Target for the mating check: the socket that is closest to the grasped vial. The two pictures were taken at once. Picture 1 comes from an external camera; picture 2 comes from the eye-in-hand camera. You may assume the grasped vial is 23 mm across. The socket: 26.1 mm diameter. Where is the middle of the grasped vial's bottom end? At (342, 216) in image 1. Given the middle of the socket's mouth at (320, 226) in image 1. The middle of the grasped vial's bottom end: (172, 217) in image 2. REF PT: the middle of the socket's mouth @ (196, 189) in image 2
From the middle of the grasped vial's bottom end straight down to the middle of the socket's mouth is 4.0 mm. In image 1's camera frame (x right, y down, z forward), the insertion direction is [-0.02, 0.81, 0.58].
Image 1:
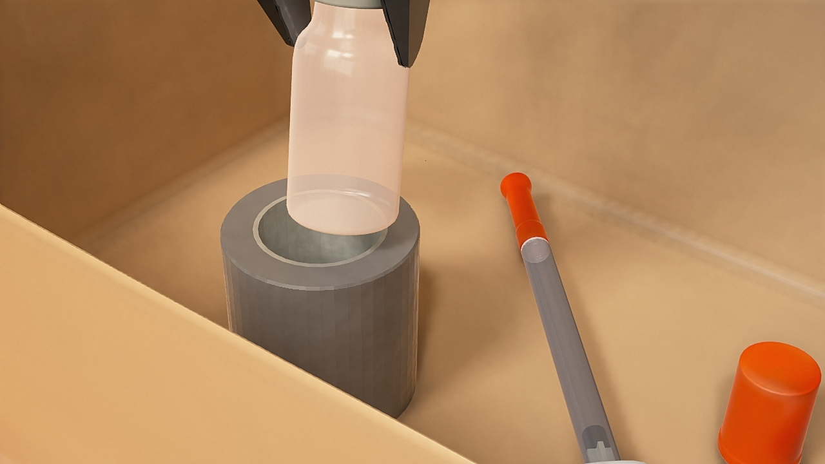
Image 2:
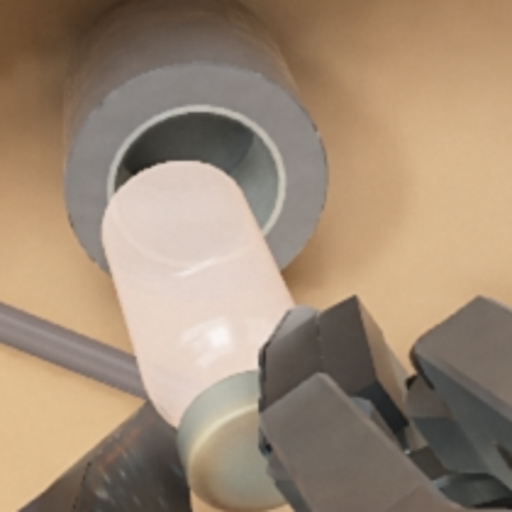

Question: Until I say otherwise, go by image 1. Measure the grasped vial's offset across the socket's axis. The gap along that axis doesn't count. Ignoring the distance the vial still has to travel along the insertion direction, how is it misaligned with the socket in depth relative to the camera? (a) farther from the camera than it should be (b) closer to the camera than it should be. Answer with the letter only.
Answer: b

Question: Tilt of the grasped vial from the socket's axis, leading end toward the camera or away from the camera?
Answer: Toward

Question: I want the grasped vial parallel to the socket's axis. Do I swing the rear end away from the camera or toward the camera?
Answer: Toward

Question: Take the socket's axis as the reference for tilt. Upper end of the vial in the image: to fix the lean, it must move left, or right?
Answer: left

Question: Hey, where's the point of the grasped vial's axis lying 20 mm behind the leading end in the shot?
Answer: (348, 123)

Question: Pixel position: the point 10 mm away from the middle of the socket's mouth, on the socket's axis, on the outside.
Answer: (319, 186)

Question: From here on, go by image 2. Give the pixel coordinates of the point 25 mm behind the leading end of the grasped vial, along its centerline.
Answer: (211, 321)

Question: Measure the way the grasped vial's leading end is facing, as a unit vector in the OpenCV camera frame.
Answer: [-0.18, -0.57, 0.80]

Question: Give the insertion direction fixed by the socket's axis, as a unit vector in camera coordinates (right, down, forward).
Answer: [-0.03, -0.43, 0.90]

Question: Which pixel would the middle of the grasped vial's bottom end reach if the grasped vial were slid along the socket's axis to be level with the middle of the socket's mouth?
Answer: (170, 206)

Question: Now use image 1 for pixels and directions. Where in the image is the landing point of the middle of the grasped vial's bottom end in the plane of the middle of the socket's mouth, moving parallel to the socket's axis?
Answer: (342, 231)
